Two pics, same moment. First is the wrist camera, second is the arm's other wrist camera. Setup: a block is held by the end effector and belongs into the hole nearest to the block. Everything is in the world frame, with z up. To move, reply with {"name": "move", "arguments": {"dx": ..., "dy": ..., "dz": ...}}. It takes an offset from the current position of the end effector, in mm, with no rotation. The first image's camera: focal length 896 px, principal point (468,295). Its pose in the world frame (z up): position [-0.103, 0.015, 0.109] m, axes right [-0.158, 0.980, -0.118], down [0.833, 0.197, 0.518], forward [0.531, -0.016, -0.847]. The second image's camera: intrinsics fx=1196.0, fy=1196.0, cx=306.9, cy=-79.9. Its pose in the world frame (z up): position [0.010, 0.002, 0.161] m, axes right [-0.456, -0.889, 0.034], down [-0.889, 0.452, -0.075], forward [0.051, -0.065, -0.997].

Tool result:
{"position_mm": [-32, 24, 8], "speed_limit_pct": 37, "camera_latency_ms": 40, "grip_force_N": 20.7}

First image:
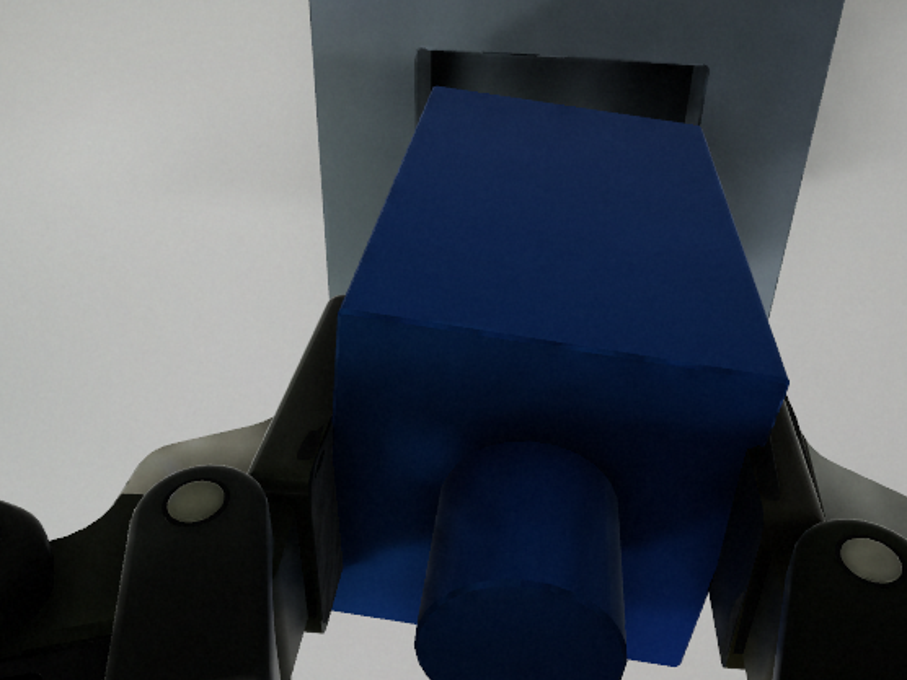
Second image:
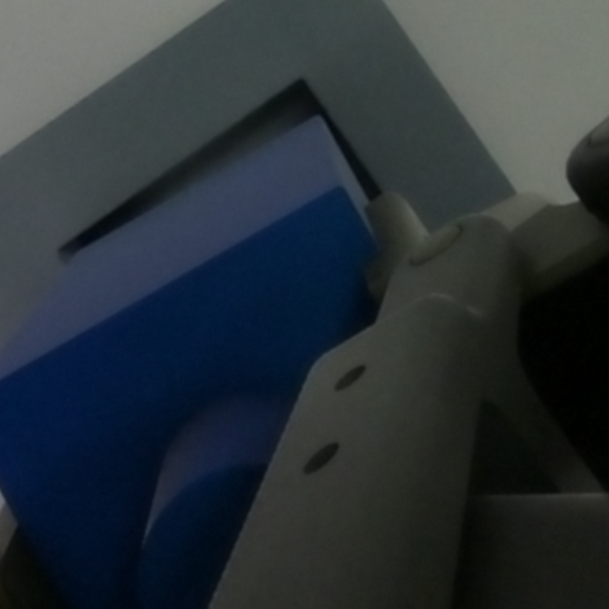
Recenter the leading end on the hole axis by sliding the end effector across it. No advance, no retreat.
{"name": "move", "arguments": {"dx": 0, "dy": 0, "dz": 0}}
